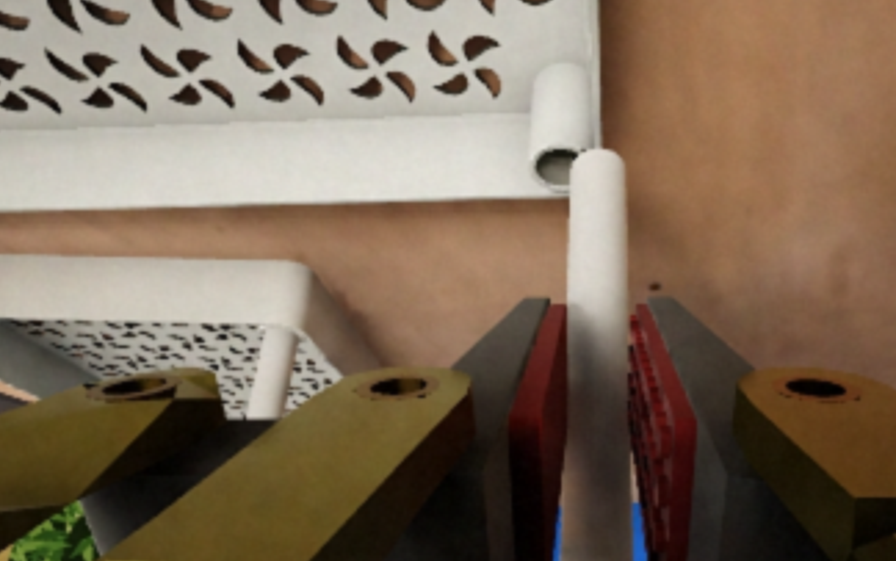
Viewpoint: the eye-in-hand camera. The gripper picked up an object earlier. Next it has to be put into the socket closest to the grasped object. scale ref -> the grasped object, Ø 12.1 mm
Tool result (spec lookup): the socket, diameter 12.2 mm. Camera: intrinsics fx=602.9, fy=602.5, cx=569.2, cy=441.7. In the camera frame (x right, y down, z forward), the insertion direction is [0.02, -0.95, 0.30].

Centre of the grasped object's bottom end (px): (598, 170)
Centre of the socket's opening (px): (561, 169)
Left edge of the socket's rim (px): (536, 169)
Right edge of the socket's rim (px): (587, 170)
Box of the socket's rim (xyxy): [536, 150, 587, 187]
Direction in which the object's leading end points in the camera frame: [0.02, -0.92, 0.39]
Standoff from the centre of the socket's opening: 8.5 mm
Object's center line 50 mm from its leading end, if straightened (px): (595, 377)
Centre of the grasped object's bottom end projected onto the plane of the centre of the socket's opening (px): (598, 140)
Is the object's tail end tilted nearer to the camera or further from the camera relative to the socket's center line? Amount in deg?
Nearer, 5 degrees
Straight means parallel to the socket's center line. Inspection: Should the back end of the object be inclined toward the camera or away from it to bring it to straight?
The back end should be inclined 5° away from the camera.
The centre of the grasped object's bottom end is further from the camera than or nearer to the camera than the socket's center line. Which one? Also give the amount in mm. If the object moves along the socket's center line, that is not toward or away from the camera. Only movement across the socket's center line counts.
Nearer, 9.4 mm
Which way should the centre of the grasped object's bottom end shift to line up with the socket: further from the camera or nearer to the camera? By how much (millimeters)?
Further, 9.4 mm
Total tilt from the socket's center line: 5 degrees
